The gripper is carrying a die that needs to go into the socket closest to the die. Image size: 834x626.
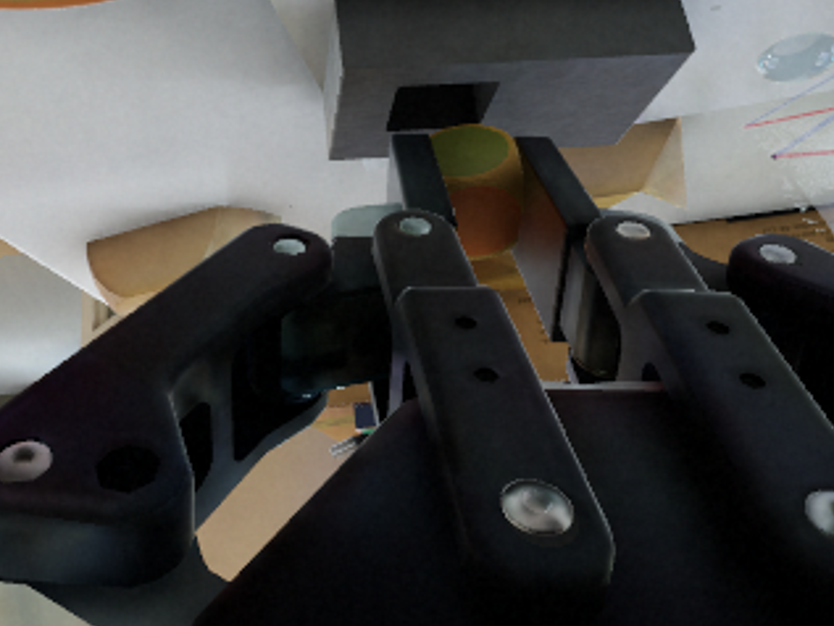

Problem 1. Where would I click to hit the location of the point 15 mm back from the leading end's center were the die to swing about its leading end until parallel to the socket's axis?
(474, 233)
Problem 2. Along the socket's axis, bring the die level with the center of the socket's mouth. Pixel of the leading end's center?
(452, 104)
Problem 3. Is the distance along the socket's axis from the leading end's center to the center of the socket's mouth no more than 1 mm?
No
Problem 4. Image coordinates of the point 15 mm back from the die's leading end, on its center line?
(474, 208)
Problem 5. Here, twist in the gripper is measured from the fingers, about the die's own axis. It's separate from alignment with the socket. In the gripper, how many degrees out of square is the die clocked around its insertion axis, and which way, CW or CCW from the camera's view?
13° CCW
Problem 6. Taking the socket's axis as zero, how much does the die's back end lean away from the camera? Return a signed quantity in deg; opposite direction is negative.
-33
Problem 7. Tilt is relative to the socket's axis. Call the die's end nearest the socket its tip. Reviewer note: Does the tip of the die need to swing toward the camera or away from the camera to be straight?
The tip needs to swing 33° toward the camera.
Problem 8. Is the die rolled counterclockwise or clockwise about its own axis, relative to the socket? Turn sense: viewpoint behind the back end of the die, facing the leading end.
Counterclockwise
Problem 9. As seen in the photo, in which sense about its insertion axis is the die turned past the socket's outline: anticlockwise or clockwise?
anticlockwise
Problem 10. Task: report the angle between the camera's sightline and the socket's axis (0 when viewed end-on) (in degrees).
64 degrees
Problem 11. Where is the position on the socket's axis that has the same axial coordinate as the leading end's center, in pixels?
(449, 166)
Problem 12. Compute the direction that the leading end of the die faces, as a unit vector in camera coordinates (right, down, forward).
[0.00, -0.52, 0.86]
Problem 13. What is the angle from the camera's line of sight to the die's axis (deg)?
35 degrees
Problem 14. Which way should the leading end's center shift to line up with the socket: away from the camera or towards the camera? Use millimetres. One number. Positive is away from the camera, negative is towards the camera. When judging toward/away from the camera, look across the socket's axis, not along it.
1
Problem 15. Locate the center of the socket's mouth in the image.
(440, 107)
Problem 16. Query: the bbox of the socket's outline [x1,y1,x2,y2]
[385, 81, 501, 131]
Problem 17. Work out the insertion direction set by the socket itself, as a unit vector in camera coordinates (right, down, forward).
[-0.08, -0.89, 0.44]
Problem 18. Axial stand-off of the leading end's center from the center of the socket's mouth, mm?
13 mm
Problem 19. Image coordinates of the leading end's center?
(462, 163)
